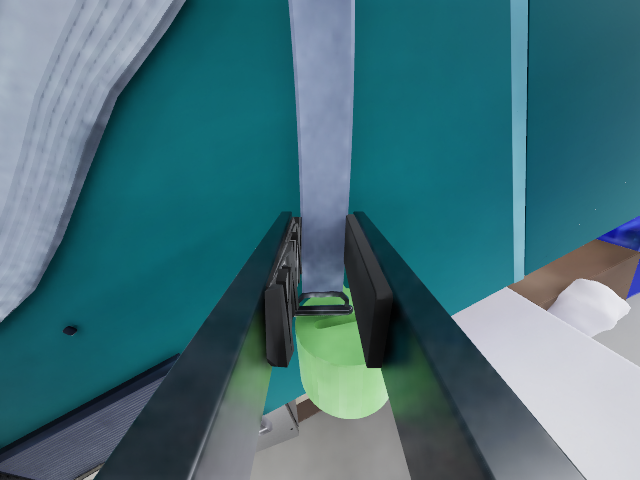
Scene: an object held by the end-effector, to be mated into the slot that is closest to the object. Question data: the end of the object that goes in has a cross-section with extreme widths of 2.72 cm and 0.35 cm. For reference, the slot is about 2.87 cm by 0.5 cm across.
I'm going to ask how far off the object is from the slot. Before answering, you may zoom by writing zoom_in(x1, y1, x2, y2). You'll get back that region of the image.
zoom_in(130, 70, 470, 410)
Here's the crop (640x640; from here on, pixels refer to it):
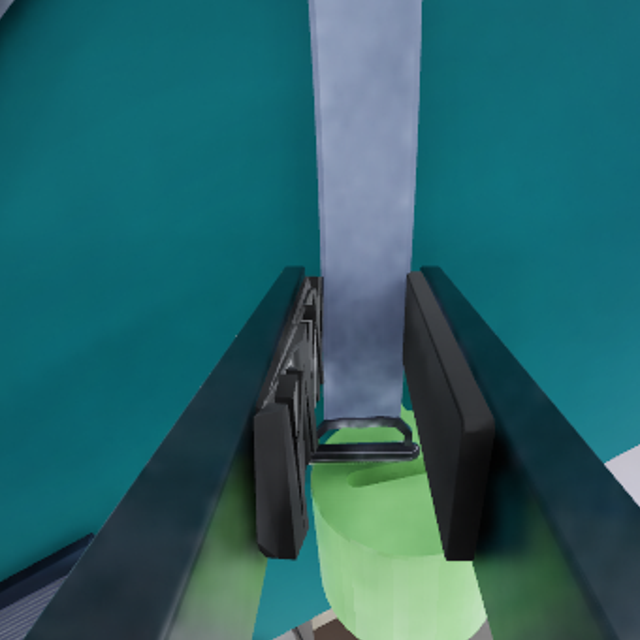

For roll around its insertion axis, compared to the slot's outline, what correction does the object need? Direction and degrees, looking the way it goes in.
Counterclockwise 13°

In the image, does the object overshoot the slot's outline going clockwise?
Yes.

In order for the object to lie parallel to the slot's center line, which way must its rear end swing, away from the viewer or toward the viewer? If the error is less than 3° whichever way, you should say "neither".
neither

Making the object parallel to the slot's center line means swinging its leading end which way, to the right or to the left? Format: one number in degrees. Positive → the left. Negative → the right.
0

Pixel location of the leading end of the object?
x=360, y=461

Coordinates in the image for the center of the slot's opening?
x=407, y=468

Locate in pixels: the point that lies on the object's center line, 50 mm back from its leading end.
x=350, y=248

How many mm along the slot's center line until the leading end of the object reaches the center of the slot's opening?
3 mm

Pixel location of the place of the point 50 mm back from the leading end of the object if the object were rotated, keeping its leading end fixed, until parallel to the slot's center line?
x=350, y=249

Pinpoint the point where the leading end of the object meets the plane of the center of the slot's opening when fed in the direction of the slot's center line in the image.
x=361, y=471
